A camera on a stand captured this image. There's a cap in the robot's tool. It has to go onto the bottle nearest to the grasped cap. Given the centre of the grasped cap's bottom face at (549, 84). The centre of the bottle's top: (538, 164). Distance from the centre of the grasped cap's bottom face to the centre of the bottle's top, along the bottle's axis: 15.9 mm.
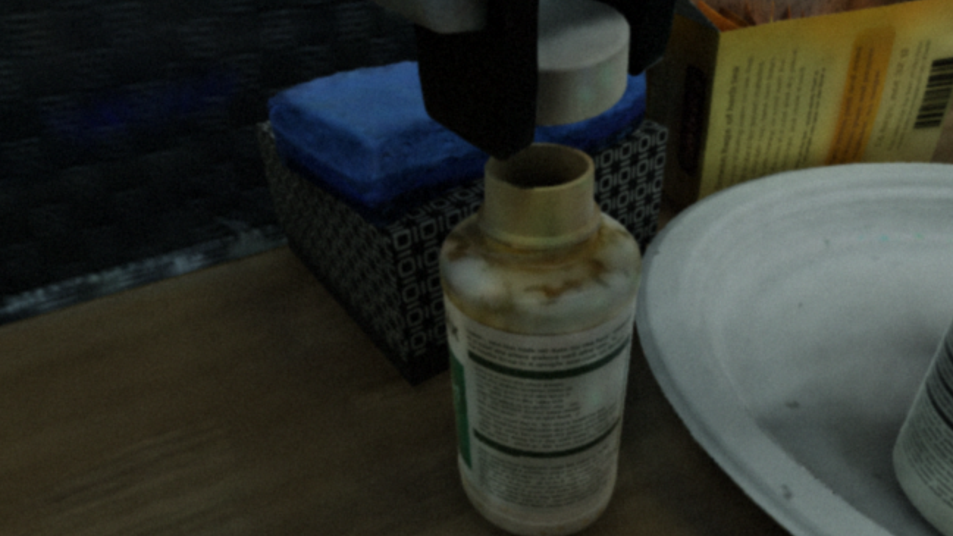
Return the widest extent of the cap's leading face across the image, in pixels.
150 px
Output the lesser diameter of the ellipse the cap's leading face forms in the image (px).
81 px
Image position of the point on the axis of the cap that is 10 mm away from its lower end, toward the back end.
(550, 34)
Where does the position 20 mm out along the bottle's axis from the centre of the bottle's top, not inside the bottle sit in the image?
(539, 64)
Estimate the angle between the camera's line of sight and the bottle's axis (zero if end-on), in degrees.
64 deg
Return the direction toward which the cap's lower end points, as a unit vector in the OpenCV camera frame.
[0.13, 0.71, 0.70]
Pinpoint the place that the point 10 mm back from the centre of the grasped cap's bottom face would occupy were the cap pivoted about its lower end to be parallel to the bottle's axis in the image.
(550, 29)
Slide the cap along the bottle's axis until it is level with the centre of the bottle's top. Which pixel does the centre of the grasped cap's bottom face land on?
(548, 161)
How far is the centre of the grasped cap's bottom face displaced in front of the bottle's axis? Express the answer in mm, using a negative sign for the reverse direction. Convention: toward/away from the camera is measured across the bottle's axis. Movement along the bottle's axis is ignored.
-1.1
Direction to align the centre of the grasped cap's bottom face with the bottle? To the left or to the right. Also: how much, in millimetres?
left, 1.9 mm
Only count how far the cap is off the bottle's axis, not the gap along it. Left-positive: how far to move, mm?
1.9 mm
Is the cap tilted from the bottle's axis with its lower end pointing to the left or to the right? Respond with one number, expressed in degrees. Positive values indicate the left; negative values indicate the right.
0
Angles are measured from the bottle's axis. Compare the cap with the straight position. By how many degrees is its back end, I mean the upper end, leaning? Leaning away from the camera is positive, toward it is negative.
-13°
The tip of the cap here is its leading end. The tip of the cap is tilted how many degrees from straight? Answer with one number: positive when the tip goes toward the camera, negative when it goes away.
-13°
